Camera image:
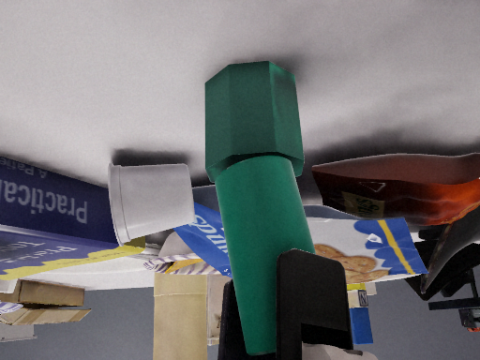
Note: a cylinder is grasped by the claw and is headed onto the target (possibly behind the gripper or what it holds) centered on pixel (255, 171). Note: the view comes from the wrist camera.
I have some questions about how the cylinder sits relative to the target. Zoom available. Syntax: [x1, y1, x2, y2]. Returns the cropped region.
[130, 90, 340, 300]
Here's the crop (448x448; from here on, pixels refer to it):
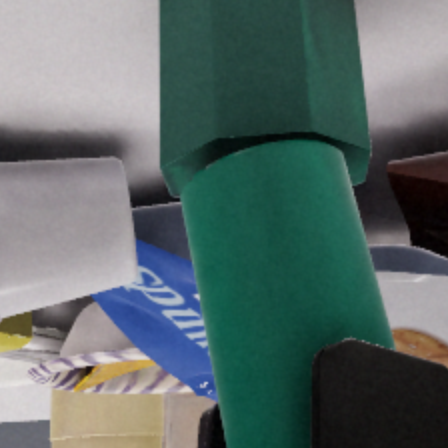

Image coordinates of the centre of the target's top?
(266, 174)

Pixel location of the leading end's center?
(261, 176)

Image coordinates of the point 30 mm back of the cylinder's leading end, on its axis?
(306, 342)

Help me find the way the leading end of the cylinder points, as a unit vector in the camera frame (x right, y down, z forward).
[-0.23, -0.91, 0.34]

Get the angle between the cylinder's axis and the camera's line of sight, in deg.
69.3 degrees

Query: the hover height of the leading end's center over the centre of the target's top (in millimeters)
3.3 mm

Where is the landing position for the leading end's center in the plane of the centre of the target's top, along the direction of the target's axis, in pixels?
(260, 158)

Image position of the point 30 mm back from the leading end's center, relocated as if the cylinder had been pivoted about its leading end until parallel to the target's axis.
(272, 347)

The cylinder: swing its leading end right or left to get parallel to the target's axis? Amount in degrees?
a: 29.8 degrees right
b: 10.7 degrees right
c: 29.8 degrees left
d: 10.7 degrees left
b

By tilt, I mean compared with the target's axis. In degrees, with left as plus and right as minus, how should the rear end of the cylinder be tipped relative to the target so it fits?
+10.7°

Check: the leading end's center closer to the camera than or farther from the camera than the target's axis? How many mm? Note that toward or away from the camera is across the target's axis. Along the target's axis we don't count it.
closer, 7.9 mm

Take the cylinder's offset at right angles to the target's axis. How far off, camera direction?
7.9 mm too close to the camera.

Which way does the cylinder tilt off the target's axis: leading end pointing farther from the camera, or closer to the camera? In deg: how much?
farther, 0.1 degrees

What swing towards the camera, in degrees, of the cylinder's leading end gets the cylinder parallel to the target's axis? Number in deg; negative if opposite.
0.1
